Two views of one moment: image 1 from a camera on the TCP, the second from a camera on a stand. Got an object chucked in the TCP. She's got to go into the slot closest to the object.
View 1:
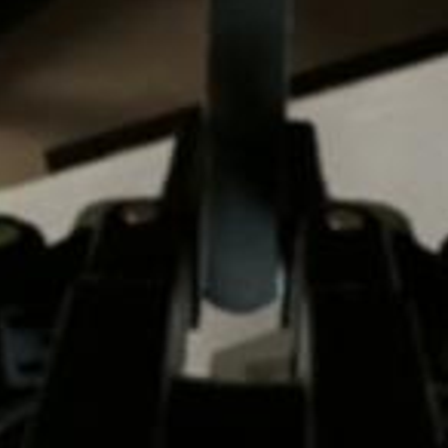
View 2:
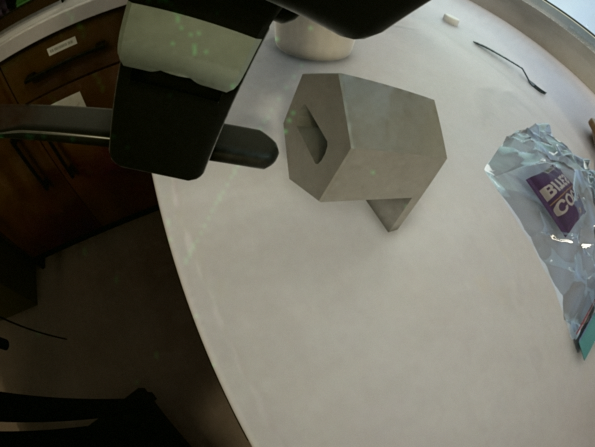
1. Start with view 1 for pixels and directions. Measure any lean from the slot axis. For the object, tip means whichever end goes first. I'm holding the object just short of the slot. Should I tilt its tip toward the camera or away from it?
Toward the camera.
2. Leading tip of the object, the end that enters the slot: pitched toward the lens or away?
Away
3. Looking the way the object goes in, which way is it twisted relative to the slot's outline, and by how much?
Counterclockwise, 11°
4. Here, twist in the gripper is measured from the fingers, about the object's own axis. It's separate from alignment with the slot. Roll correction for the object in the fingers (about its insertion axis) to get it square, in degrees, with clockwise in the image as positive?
9°
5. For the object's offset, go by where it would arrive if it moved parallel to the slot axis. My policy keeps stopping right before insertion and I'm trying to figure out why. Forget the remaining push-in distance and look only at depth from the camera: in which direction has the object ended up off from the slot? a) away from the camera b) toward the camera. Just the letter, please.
a
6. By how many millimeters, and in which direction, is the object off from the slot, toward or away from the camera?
1 mm away from the camera
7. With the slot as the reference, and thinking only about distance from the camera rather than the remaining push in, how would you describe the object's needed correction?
Closer to the camera
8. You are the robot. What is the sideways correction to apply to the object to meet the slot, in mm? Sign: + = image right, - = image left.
+9 mm
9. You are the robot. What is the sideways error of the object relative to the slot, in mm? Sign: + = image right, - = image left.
-9 mm
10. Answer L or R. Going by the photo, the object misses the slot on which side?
L
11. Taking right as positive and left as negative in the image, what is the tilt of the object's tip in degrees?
-10°
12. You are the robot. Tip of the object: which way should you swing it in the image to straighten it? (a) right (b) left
a
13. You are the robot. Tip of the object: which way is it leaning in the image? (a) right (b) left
b
